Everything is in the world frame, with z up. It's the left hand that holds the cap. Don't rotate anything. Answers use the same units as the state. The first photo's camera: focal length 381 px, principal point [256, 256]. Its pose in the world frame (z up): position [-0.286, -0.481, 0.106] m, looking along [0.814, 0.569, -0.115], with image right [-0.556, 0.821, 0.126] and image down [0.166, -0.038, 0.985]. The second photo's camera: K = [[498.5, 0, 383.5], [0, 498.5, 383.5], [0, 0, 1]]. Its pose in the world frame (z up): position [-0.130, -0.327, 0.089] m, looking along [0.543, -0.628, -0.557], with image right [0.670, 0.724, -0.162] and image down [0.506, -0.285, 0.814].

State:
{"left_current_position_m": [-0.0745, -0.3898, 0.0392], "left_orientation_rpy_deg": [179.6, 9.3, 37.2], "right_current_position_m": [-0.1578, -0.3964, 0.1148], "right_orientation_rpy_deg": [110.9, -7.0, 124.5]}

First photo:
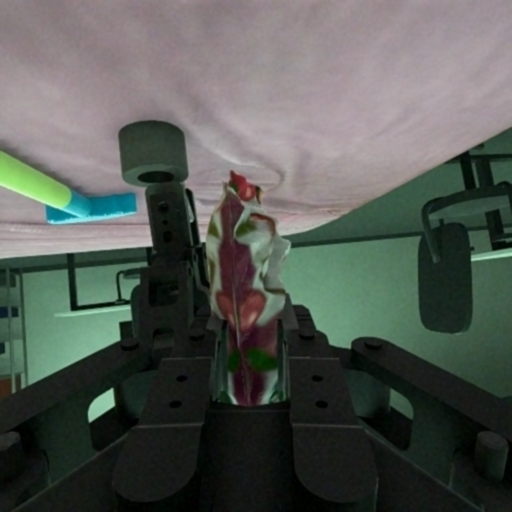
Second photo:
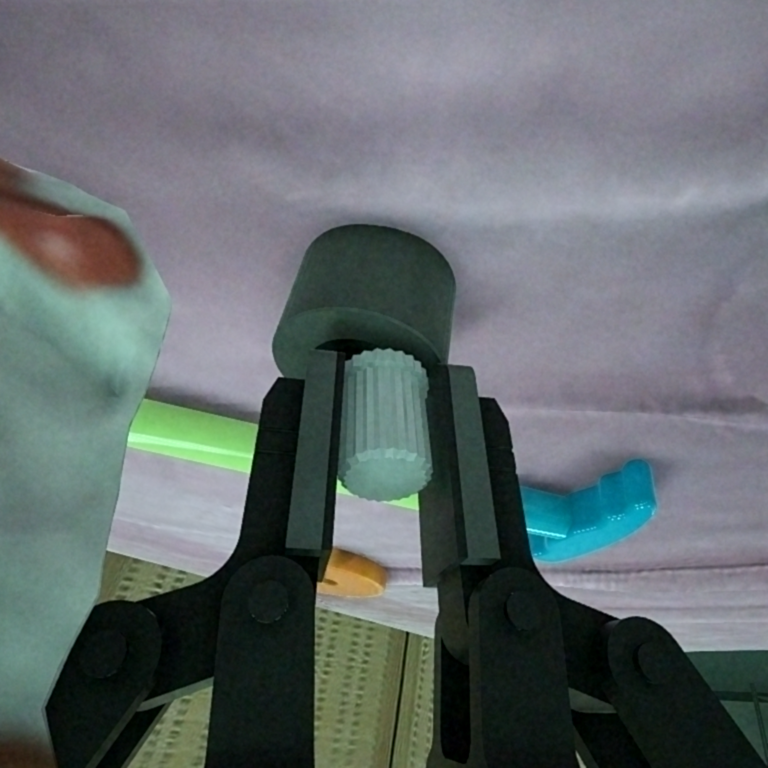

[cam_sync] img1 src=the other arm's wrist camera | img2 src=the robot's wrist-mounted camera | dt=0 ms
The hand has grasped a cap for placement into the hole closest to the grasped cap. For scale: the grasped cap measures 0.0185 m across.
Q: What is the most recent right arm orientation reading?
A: [110.9, -7.0, 124.5]
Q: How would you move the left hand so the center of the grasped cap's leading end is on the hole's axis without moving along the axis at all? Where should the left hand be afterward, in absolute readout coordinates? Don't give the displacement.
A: [-0.0750, -0.3979, 0.0392]
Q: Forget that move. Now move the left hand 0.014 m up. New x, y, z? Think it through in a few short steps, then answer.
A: Now at [-0.0745, -0.3898, 0.0392]
Move by [0.0000, 0.0000, 0.0140]
x: -0.0745 + 0.0000 = -0.0745
y: -0.3898 + 0.0000 = -0.3898
z: 0.0392 + 0.0140 = 0.0532
Answer: [-0.0745, -0.3898, 0.0532]
